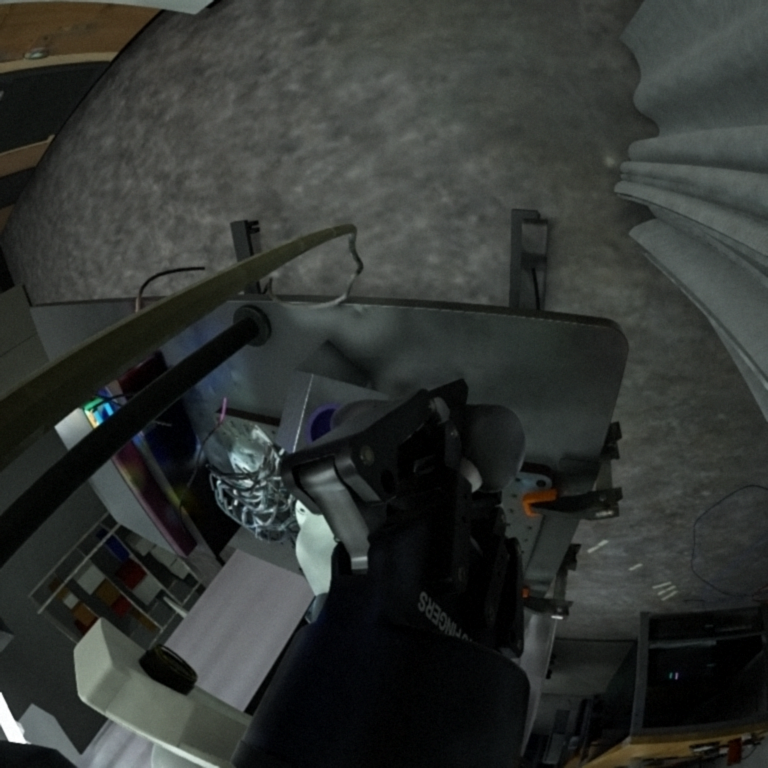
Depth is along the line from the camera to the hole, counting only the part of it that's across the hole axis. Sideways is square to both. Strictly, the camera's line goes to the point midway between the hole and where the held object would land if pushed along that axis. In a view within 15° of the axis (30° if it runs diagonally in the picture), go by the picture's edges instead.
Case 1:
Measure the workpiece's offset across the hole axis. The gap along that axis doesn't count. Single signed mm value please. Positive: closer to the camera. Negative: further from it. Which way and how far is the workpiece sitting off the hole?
9.9

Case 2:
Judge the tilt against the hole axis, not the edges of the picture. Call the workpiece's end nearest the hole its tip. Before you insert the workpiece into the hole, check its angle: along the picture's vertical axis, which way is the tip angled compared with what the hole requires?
Down

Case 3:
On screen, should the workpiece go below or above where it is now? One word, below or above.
below
